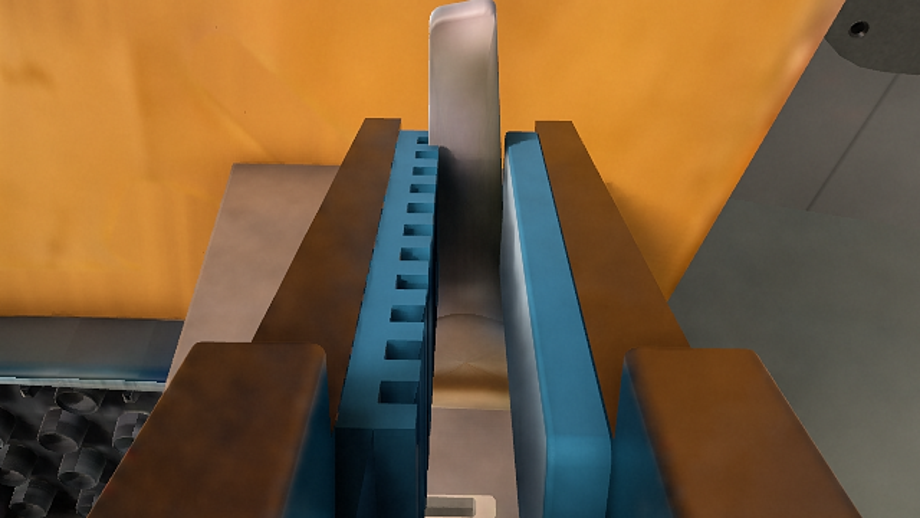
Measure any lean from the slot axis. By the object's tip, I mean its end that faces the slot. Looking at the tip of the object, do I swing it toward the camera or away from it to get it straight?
Toward
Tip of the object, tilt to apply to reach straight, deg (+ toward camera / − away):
2°
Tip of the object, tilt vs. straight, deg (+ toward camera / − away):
-2°
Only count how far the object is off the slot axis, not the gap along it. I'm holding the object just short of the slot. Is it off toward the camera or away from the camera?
It's off away from the camera.
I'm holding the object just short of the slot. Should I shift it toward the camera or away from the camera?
I should shift it toward the camera.
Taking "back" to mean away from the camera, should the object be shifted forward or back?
forward
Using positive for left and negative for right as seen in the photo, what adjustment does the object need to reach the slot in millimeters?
+10.3 mm
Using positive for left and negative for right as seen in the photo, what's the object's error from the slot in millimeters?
-10.3 mm
